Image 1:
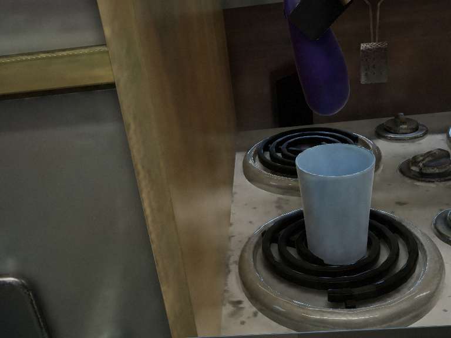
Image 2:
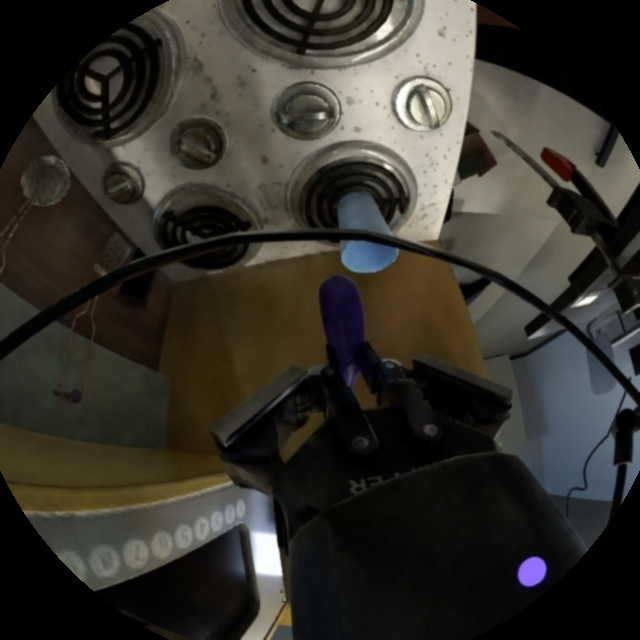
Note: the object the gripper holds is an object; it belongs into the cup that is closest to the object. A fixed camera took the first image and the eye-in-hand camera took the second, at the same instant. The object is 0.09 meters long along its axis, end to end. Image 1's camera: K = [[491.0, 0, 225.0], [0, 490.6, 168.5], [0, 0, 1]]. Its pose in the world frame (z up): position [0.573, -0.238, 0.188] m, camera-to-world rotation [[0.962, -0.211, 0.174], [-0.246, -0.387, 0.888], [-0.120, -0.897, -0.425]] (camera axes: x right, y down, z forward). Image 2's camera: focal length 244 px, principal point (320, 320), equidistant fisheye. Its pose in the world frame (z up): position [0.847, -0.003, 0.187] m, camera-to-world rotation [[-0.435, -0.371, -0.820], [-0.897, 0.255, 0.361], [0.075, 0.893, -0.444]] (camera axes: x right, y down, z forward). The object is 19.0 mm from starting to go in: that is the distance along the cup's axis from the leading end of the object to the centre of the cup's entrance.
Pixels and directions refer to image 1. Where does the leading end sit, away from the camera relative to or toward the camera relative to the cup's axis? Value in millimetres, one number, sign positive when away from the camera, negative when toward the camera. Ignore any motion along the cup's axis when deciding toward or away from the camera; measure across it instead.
31
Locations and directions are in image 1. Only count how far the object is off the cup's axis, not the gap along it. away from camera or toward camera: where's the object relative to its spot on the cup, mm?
away from camera, 31 mm
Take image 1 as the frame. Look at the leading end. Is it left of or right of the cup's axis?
Left
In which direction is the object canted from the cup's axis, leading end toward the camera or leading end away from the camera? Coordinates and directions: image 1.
Away
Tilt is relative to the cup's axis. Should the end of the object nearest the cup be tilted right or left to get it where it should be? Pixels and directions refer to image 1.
left
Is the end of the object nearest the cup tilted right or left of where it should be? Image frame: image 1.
right
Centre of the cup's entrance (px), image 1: (334, 159)
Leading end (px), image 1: (332, 112)
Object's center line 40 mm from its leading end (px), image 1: (315, 55)
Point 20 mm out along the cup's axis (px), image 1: (334, 128)
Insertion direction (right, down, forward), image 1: [0.12, 0.90, 0.42]
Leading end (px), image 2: (335, 276)
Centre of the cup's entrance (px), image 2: (370, 255)
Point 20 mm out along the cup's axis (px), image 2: (375, 274)
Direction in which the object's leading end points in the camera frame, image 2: [-0.13, -0.97, 0.22]
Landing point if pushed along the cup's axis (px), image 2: (332, 257)
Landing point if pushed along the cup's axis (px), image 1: (332, 139)
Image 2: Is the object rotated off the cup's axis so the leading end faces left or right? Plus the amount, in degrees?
0°
